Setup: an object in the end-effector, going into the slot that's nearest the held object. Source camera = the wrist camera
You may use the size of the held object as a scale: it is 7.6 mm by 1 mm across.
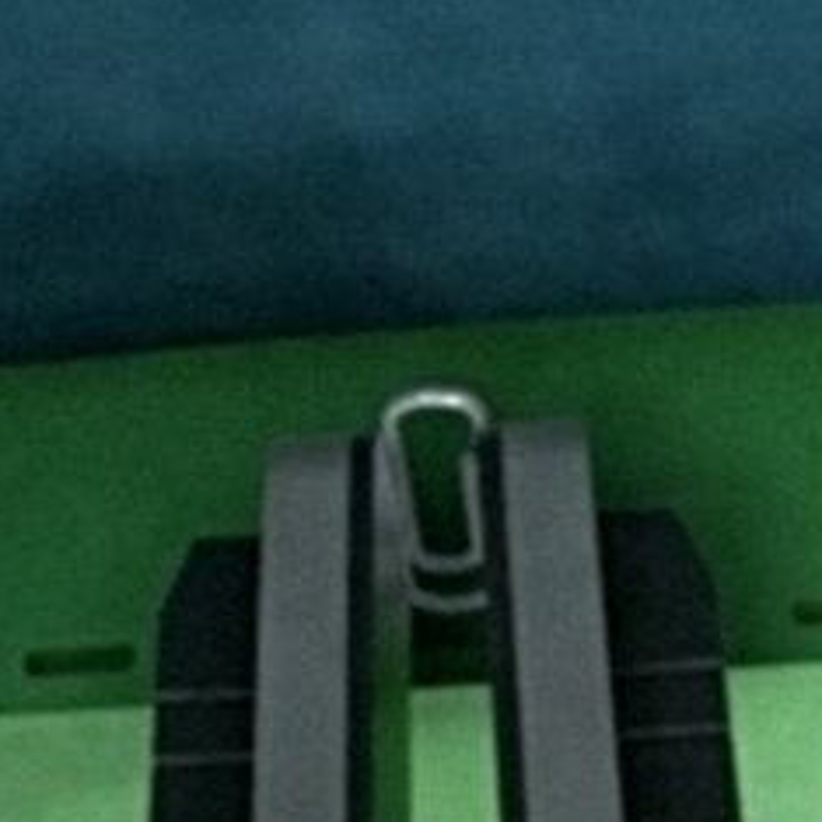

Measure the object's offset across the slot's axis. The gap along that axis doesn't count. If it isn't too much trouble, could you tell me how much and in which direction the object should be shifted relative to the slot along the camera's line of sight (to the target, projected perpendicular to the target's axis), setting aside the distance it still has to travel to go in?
2 mm toward the camera
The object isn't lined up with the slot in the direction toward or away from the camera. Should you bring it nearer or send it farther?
Nearer
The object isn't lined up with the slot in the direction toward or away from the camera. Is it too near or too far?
Too far
